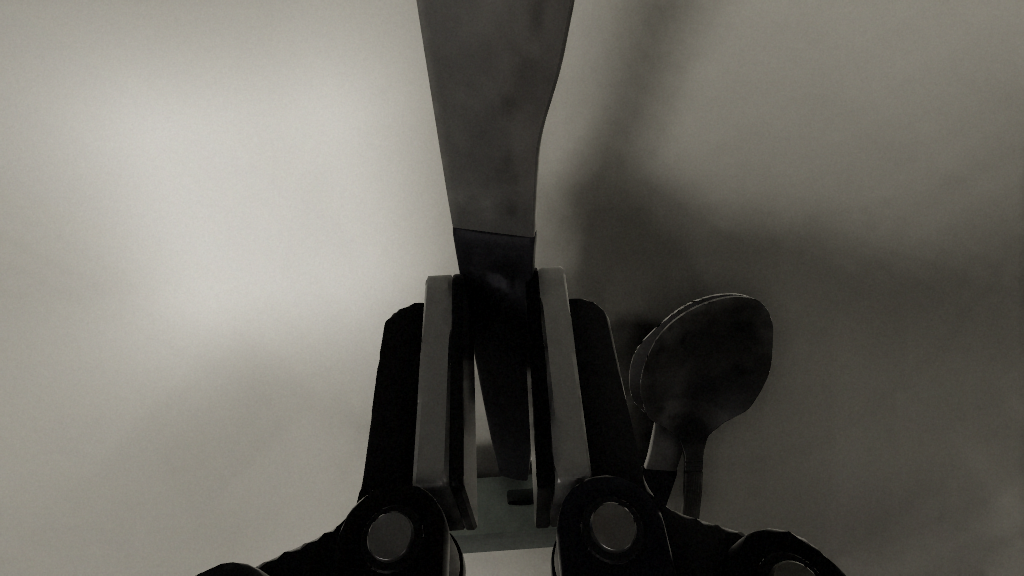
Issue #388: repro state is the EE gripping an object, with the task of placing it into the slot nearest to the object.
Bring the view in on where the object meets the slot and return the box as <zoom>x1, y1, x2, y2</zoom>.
<zoom>460, 430, 560, 530</zoom>
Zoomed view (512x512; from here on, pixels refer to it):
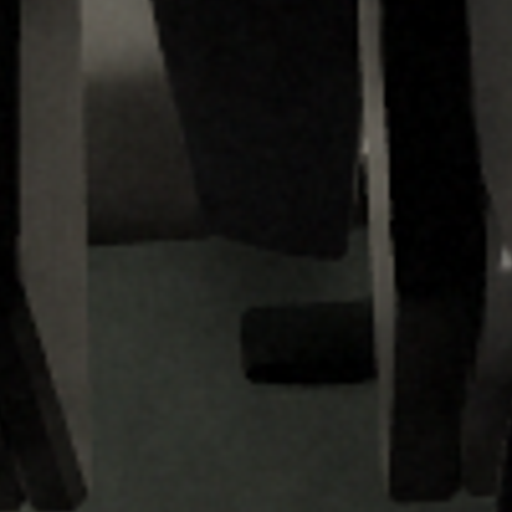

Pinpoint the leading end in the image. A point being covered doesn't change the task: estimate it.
[278, 231]

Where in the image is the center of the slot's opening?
[332, 343]

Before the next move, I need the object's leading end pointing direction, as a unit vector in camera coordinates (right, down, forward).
[0.03, 0.64, 0.76]

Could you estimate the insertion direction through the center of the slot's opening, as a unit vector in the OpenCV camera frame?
[0.03, 0.64, 0.77]

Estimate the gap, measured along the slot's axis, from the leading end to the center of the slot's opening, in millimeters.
0.9 mm

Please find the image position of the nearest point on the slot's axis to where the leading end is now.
[332, 338]

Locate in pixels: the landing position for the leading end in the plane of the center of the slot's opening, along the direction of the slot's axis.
[278, 235]

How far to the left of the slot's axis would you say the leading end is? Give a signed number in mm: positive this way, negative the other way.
3.2

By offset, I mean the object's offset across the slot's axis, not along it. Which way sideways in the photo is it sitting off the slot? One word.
left

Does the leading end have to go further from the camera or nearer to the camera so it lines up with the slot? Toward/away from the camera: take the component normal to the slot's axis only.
nearer

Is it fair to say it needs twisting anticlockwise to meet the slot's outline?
Yes

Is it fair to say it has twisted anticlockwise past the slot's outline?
No
